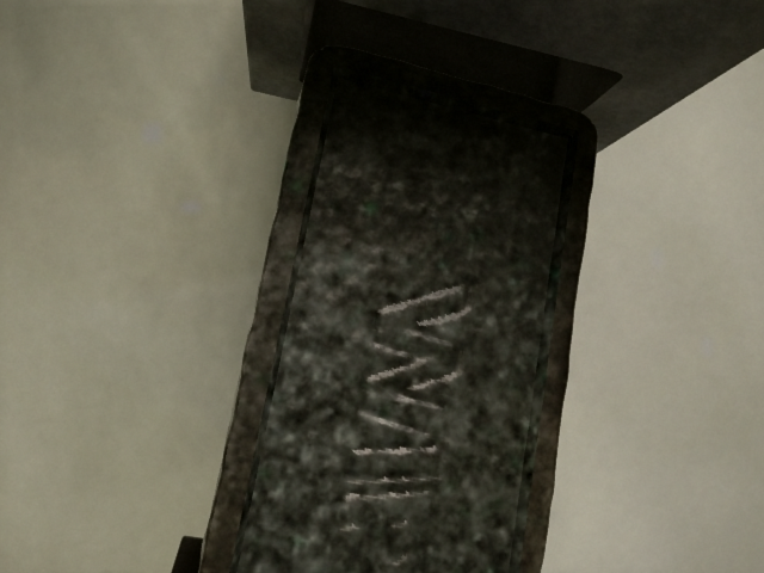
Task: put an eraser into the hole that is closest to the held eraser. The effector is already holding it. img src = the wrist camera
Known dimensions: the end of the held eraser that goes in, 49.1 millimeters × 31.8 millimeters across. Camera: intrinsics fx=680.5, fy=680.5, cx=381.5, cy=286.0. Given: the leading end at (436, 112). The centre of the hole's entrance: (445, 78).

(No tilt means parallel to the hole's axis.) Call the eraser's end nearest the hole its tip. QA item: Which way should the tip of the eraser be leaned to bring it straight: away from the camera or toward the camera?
The tip should be leaned 3° toward the camera.
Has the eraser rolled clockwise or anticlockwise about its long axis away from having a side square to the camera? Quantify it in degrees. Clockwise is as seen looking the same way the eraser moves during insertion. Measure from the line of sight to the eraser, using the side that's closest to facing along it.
12 deg clockwise
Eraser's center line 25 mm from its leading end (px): (413, 245)
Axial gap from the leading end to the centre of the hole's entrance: 4.2 mm
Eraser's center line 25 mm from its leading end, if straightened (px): (412, 247)
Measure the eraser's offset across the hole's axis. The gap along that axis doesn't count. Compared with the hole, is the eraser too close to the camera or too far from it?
Too far
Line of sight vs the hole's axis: 65 deg
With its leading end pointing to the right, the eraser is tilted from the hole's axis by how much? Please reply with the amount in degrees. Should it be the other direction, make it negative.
0
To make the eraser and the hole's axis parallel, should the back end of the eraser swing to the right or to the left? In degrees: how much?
0 deg
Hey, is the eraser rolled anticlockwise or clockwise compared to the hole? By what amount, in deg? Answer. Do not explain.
3 deg clockwise
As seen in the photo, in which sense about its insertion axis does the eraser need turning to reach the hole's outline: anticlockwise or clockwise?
anticlockwise
